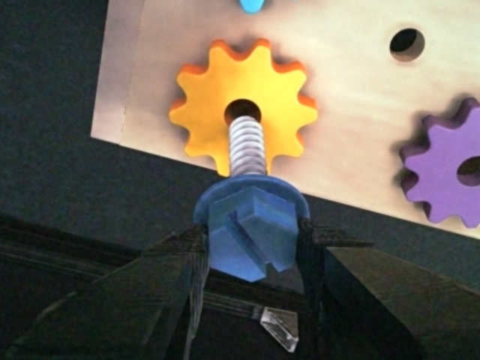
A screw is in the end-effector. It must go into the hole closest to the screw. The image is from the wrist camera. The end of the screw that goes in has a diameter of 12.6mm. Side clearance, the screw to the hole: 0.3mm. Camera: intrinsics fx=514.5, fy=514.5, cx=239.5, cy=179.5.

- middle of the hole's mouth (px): (242, 116)
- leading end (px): (244, 128)
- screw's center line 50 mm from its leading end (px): (249, 227)
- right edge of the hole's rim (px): (261, 118)
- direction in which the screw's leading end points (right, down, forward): [-0.03, -0.65, 0.76]
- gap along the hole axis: 1.3 mm
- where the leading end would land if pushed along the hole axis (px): (244, 126)
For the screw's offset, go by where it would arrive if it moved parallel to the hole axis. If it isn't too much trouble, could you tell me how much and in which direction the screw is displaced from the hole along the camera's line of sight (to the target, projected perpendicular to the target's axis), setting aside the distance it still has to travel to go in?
4.1 mm away from the camera
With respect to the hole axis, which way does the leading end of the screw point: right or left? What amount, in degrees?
left, 5°
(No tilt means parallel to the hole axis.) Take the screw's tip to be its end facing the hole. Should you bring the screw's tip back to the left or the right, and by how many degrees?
The right, 5°
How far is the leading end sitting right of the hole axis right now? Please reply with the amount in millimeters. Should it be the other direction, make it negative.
0.9
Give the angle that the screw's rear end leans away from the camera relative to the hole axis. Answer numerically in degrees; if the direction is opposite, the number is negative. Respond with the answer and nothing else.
8
